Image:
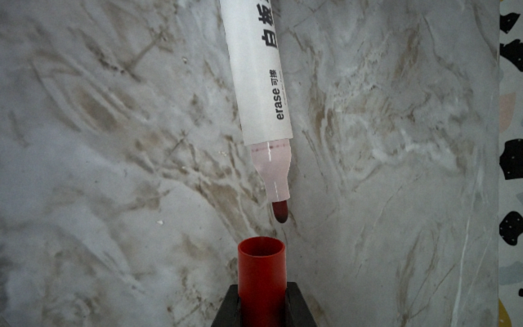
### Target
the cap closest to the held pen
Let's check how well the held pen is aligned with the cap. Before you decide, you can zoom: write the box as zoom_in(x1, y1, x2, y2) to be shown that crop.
zoom_in(180, 150, 350, 320)
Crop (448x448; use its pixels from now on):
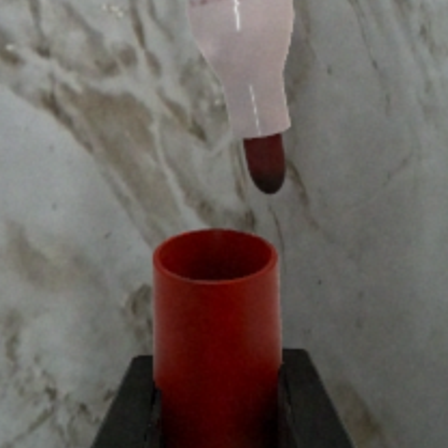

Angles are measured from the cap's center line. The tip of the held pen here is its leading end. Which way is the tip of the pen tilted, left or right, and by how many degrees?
Right, 9 degrees

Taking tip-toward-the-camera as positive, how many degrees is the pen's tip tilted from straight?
5 degrees

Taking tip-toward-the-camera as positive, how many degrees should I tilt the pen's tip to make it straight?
-5 degrees

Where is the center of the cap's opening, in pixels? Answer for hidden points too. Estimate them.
(215, 253)

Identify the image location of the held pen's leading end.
(271, 194)

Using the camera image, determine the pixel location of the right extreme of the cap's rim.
(269, 253)

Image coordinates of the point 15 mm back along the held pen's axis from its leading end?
(251, 74)

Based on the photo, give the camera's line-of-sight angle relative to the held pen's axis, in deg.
74

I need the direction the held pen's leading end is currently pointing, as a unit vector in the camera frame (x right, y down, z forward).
[0.17, 0.98, 0.05]

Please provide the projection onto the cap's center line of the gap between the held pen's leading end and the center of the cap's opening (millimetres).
7.4

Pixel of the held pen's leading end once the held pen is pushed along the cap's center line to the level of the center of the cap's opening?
(271, 251)
